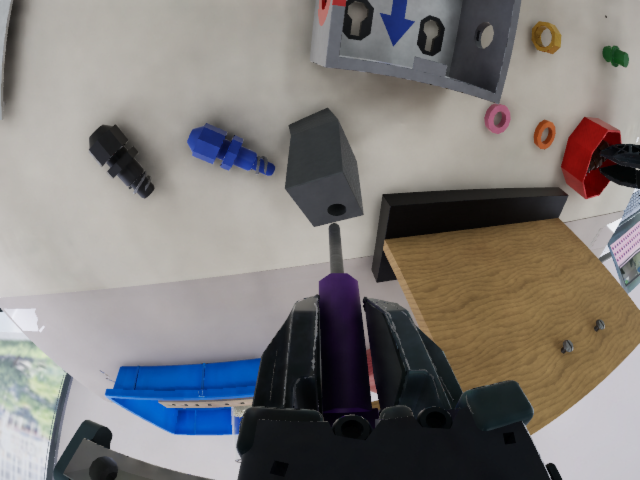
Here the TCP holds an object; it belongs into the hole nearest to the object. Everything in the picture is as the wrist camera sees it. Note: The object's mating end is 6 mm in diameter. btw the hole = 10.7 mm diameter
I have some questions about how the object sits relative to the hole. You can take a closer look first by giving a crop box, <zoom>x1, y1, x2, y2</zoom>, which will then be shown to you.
<zoom>270, 190, 390, 310</zoom>
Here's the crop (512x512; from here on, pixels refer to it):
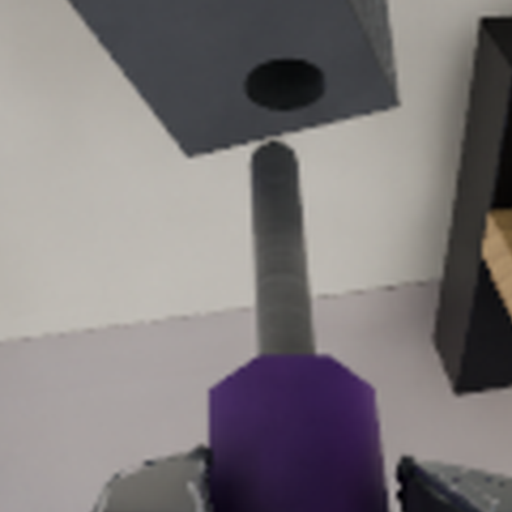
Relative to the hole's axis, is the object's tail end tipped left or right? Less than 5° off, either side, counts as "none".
none
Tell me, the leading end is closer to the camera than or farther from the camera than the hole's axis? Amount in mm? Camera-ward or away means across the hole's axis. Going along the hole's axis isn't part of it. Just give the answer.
0 mm
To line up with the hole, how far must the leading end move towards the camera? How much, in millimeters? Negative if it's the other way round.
0
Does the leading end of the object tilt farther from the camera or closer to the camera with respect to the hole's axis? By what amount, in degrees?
18° farther
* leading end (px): (272, 150)
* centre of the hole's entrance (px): (285, 85)
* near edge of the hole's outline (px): (284, 58)
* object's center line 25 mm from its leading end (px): (282, 289)
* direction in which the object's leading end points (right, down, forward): [0.00, -0.64, 0.77]
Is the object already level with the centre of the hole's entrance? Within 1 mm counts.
no
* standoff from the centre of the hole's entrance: 10 mm
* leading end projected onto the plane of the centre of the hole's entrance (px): (270, 85)
